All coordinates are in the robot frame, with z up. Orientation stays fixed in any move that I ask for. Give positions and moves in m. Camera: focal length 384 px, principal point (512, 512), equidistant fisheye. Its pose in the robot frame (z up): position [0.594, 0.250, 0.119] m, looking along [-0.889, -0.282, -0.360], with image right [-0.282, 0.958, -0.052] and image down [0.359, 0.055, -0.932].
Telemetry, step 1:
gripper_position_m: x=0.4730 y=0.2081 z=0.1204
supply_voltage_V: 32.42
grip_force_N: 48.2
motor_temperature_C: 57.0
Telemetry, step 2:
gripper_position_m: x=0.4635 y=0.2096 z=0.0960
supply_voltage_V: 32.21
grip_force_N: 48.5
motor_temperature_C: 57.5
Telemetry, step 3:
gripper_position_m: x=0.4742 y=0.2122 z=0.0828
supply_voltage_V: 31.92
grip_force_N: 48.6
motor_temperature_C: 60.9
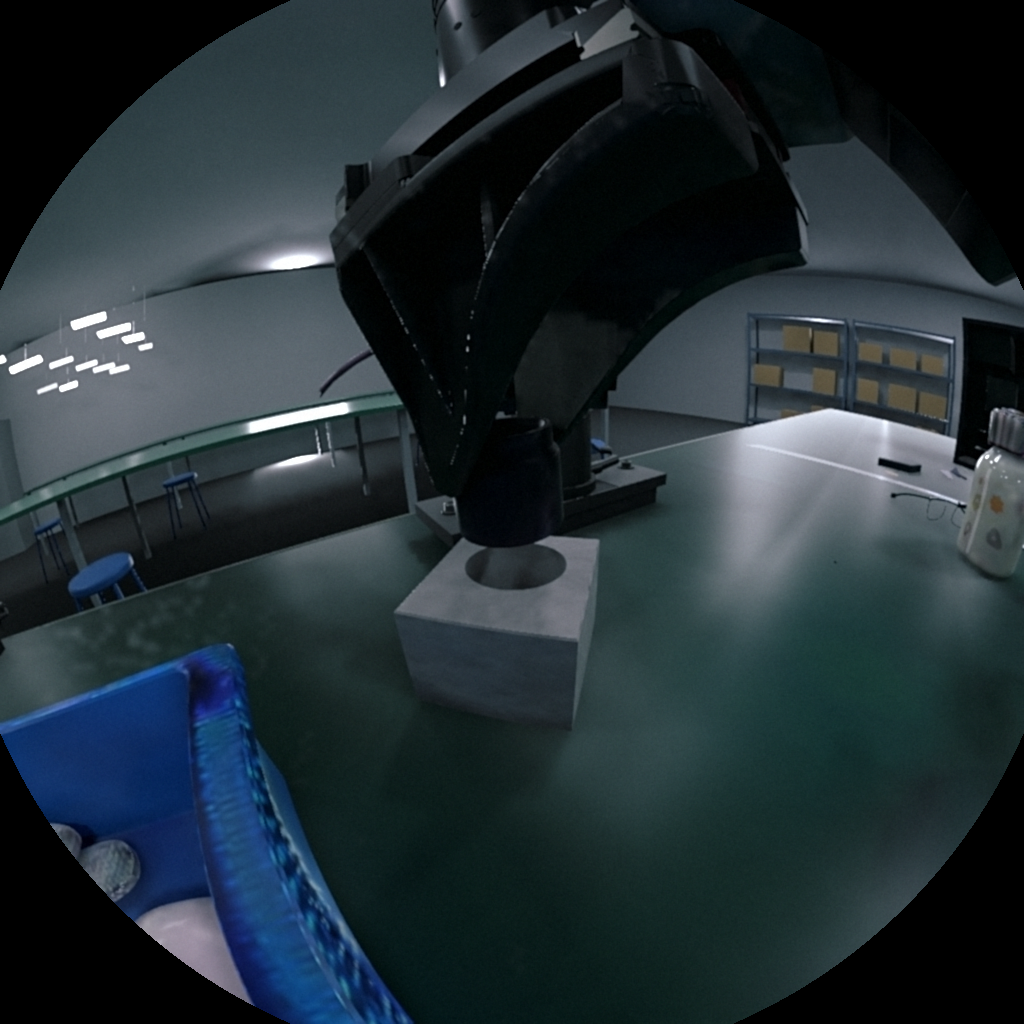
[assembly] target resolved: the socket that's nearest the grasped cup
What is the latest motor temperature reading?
60.9 C
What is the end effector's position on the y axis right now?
0.2122 m
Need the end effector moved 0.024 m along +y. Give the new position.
x=0.4742 y=0.2362 z=0.0828
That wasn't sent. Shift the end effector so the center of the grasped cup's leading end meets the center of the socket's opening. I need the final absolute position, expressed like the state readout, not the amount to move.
x=0.4690 y=0.2113 z=0.0632
